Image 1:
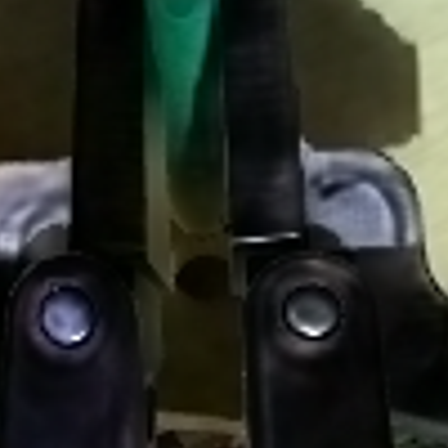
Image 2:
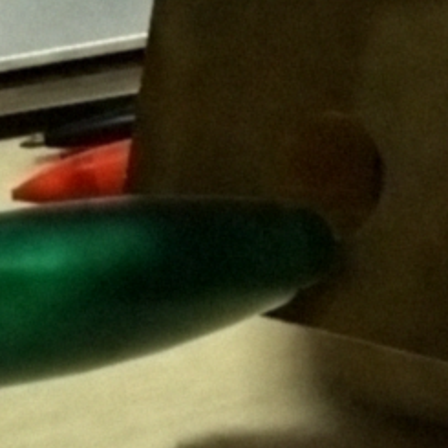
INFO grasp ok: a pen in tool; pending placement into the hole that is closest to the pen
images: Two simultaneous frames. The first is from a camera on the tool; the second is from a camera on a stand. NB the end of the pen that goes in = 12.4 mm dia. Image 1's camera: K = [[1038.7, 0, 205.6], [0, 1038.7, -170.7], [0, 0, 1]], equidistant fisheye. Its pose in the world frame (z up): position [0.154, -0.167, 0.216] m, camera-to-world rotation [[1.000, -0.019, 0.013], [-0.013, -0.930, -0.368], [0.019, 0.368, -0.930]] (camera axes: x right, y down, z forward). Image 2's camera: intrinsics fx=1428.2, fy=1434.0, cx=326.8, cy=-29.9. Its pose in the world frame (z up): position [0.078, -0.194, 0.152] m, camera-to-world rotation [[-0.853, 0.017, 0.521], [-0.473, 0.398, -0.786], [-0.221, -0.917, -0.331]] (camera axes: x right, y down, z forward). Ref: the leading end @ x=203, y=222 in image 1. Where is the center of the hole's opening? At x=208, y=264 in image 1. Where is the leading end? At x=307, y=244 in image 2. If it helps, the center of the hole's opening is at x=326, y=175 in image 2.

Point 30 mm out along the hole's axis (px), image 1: x=208, y=223
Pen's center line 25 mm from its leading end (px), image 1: x=199, y=170
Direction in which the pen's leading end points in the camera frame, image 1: [0.03, 0.65, 0.76]
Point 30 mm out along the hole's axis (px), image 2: x=146, y=164
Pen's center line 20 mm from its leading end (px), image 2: x=191, y=265
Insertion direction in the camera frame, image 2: [0.52, 0.15, 0.84]
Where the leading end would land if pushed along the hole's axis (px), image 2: x=326, y=244
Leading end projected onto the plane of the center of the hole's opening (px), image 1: x=203, y=227

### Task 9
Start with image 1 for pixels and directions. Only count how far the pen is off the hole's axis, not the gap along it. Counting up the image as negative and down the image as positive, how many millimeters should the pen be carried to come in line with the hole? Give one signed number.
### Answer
+6.9 mm

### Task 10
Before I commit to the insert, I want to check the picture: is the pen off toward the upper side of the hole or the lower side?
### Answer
It's off toward the upper side in the picture.

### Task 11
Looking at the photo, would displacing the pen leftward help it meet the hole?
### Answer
No

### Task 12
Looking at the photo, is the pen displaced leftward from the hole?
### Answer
Yes

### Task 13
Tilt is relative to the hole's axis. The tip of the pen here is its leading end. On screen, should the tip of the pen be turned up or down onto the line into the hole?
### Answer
up

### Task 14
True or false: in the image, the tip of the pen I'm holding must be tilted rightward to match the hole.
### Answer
False

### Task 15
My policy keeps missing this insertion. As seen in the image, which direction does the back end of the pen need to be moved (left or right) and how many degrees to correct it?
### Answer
Right, 2 degrees

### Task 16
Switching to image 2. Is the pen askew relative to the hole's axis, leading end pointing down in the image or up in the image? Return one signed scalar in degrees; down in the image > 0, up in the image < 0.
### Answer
-5
